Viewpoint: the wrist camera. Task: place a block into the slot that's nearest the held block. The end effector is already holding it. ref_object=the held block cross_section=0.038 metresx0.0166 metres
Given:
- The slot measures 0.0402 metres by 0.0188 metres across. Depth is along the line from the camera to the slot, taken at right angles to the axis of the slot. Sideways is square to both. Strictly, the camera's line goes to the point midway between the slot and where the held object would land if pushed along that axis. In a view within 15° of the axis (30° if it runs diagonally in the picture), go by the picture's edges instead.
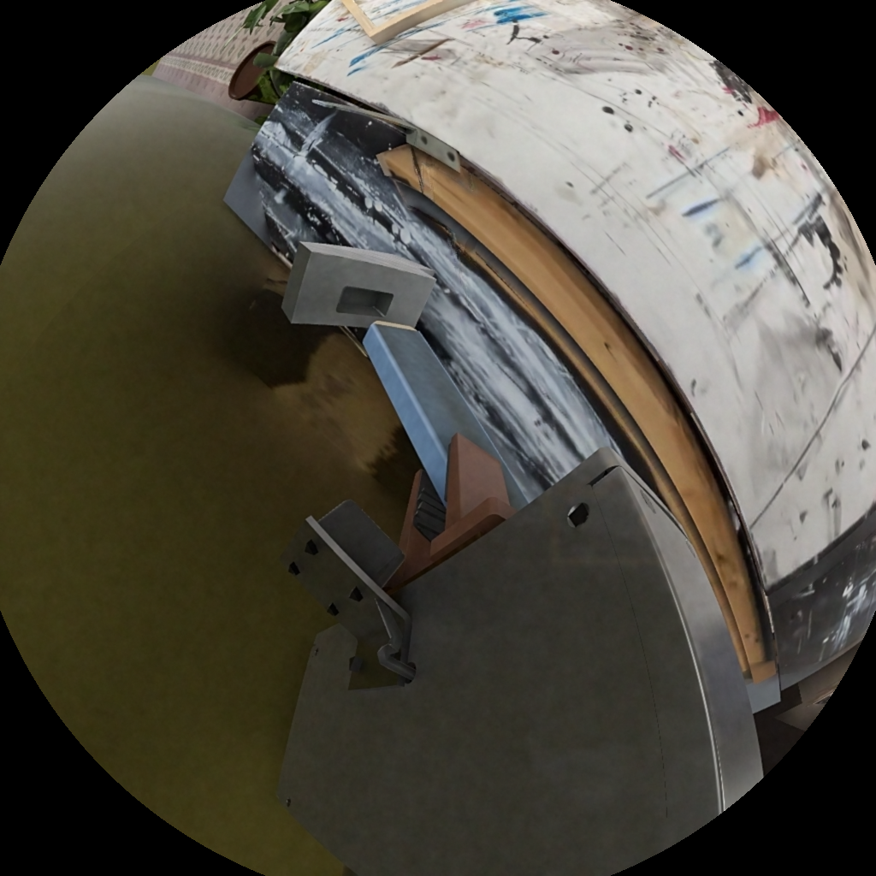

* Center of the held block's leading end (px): (389, 332)
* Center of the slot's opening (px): (365, 302)
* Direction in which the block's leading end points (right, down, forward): [-0.44, -0.79, 0.43]
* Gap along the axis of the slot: 20.2 mm
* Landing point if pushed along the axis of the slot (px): (375, 319)
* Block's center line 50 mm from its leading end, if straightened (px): (433, 375)
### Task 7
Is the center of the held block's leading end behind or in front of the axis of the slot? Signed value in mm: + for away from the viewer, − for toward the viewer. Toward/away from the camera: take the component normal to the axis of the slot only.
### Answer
16.6
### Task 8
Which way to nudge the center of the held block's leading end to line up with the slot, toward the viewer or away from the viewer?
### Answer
Toward
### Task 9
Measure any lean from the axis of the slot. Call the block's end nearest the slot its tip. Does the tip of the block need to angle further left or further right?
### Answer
Further left
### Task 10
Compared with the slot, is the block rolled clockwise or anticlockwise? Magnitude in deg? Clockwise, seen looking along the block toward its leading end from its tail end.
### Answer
0°
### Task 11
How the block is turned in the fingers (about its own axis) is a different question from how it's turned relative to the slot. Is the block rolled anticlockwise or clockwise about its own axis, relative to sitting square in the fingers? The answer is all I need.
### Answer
Anticlockwise
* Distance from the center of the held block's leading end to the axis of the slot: 17.1 mm
